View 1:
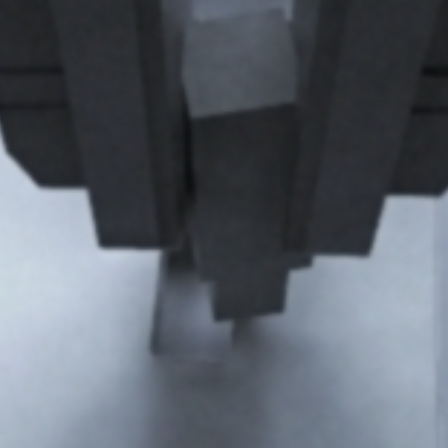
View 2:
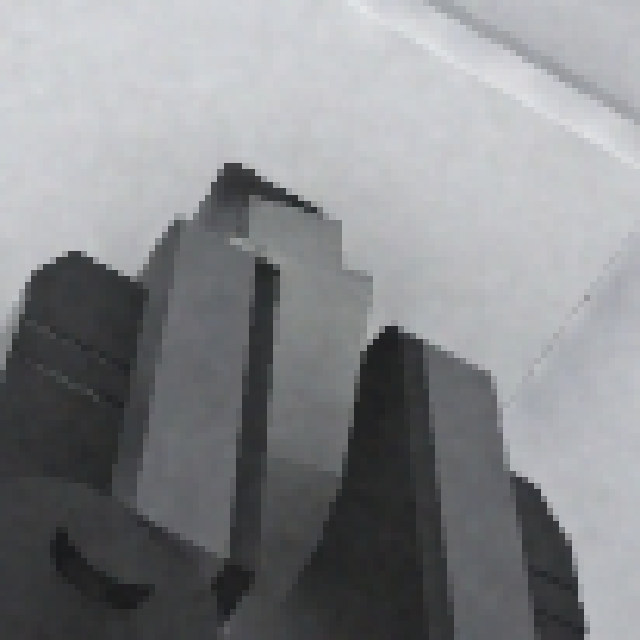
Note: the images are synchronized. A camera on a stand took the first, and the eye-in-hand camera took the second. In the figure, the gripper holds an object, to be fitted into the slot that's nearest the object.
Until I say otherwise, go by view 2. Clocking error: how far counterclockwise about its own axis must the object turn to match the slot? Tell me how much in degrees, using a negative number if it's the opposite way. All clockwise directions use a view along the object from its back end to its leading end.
-14
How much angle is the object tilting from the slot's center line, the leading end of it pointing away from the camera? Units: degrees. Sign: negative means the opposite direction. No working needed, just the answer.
1
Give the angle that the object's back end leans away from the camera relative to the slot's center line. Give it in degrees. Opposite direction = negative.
-1
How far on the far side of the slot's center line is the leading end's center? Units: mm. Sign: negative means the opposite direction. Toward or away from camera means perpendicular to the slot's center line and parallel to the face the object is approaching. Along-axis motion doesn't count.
-0.2
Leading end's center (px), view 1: [232, 236]
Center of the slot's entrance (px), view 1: [197, 270]
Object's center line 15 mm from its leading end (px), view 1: [235, 143]
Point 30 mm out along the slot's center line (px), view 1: [194, 76]
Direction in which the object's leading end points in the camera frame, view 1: [0.15, 0.47, 0.87]
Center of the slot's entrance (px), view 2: [206, 297]
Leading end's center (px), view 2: [257, 324]
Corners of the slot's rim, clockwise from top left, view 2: [228, 160], [324, 213], [185, 426], [92, 377]
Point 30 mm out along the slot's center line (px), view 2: [182, 529]
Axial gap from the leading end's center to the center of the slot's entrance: 3.9 mm
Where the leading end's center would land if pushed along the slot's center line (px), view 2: [258, 298]
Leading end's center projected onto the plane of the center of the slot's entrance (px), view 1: [231, 256]
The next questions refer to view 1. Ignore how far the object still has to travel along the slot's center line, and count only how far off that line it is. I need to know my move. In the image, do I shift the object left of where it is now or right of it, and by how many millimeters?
Left of it, 3.3 mm
